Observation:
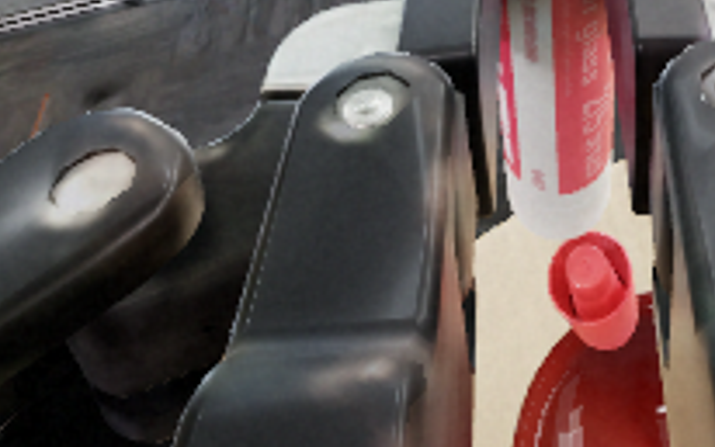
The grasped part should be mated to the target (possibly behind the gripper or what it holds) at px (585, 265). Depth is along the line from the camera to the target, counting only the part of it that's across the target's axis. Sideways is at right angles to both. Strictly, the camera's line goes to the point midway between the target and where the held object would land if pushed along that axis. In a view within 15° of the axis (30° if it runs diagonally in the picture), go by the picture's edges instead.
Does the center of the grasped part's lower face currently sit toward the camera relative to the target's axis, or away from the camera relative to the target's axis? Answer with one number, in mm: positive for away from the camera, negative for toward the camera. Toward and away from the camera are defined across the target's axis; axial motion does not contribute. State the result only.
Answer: -3.6
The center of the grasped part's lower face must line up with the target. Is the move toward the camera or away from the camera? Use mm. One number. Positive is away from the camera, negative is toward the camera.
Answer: 3.6
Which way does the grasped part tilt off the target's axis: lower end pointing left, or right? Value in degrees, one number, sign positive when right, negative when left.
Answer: -9
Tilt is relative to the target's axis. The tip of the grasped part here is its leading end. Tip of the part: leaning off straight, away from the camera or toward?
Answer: Away
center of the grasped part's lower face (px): (559, 189)
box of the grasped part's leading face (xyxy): [509, 141, 610, 242]
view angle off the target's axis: 23°
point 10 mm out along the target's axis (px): (576, 245)
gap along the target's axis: 40.6 mm
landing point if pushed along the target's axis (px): (596, 279)
